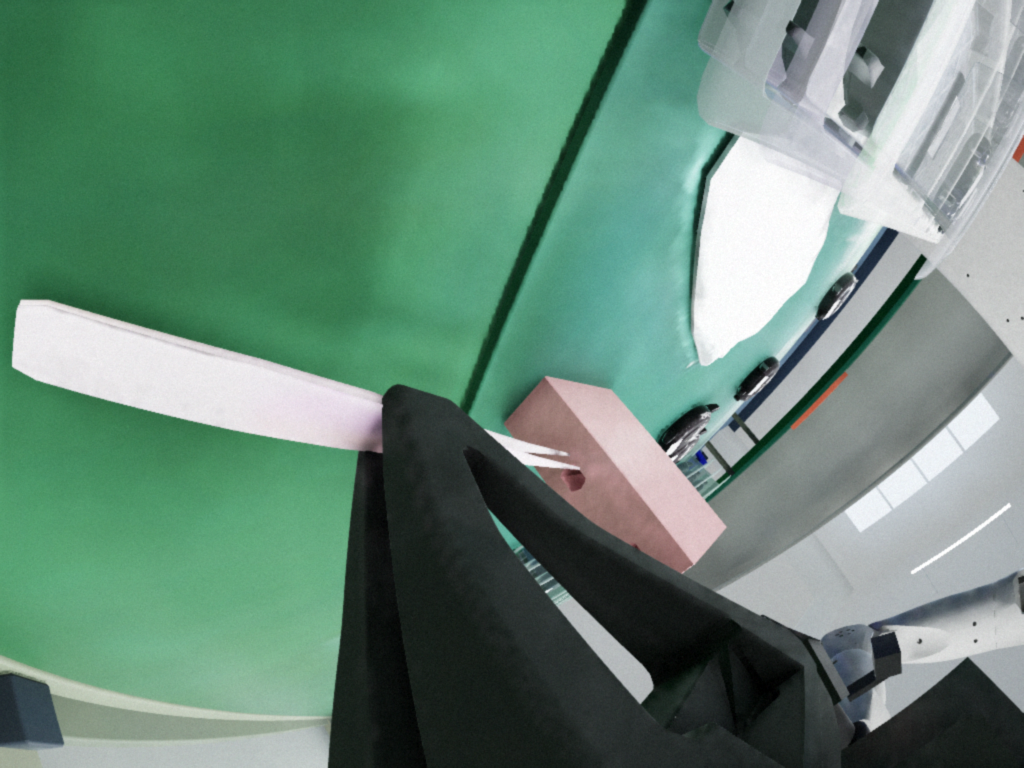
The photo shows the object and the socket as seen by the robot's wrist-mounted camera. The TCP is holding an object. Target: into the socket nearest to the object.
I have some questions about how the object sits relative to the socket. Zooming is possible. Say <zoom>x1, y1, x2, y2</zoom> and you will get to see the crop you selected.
<zoom>520, 420, 630, 530</zoom>
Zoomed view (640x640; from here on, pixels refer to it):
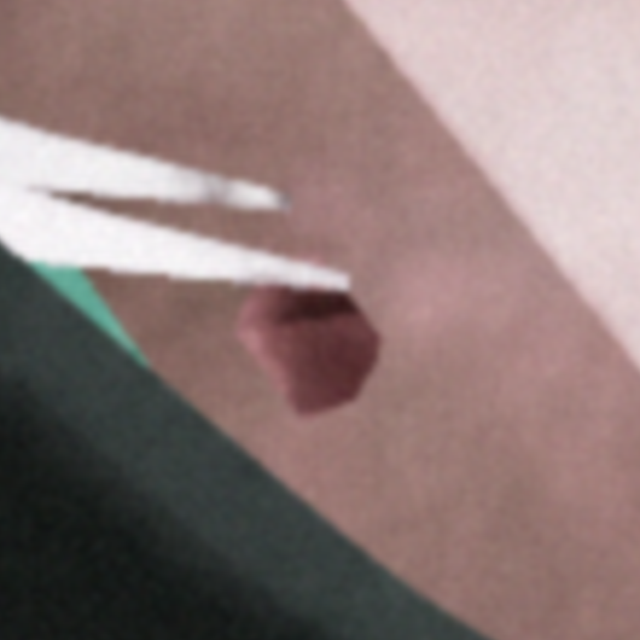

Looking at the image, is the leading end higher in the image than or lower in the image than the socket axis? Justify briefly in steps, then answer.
Leading end at (313, 241), socket at (308, 336)
Gap along the axis ≈ 1.0 mm
Pushed straight in, it lands at (323, 240)
Its miss has a component of 92.4 px up in the image
Scale that way ≈ 20.77 px/mm
Offset = 92.4 / 20.77 = 4.4 mm
So: higher

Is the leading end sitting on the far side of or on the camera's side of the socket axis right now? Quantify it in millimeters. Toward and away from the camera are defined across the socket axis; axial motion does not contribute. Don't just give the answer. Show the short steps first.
Leading end at (313, 241), socket at (308, 336)
Gap along the axis ≈ 1.0 mm
Pushed straight in, it lands at (323, 240)
Its miss has a component of 27.3 px towards the camera
Scale that way ≈ 18.31 px/mm
Offset = 27.3 / 18.31 = 1.5 mm
So: 1.5 mm to the camera's side

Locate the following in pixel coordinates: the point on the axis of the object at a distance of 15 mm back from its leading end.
(145, 214)

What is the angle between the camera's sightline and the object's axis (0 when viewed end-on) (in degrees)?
29

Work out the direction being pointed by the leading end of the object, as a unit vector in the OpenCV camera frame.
[0.59, 0.22, 0.78]

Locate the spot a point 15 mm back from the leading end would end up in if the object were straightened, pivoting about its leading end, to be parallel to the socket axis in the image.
(145, 259)

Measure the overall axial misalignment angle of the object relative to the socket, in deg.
7

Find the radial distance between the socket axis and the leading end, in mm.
4.7
